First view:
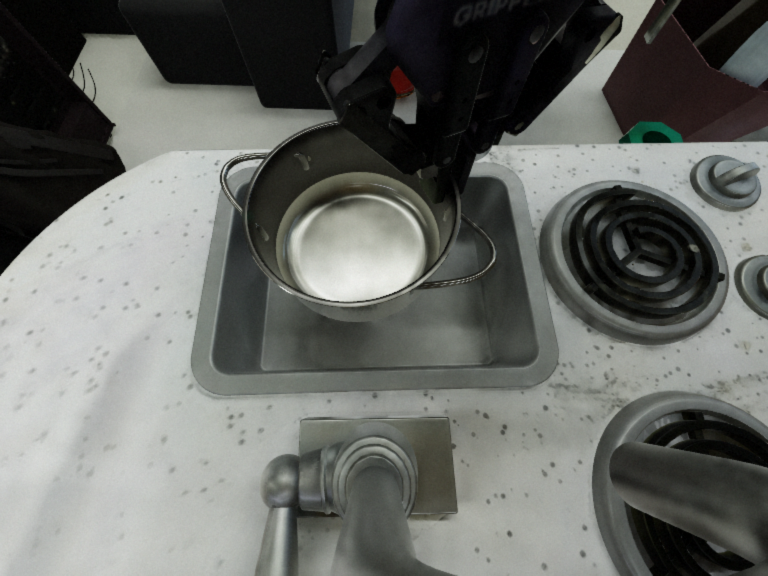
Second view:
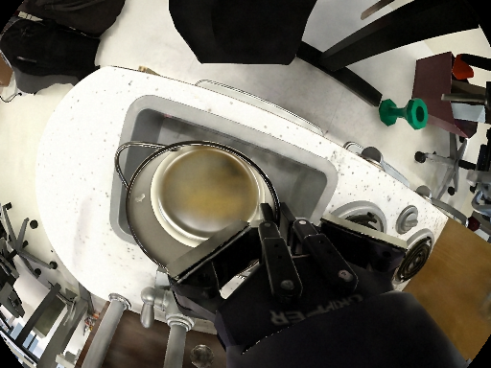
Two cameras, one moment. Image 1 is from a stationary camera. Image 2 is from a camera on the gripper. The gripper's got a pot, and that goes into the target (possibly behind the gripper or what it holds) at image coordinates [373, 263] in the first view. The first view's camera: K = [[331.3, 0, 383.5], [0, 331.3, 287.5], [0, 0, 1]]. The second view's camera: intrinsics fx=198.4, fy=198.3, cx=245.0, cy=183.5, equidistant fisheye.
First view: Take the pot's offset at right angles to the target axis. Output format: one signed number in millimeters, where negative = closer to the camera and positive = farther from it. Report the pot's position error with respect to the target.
11.6

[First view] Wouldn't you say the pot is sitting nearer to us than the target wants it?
No

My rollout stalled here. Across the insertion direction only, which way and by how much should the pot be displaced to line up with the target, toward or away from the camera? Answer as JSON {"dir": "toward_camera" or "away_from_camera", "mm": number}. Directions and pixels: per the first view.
{"dir": "toward_camera", "mm": 11.6}

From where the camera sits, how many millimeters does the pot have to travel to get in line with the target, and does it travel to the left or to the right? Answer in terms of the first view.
9.6 mm, to the right

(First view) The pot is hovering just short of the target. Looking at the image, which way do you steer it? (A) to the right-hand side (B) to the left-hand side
A

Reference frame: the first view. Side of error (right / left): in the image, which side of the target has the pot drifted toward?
Left
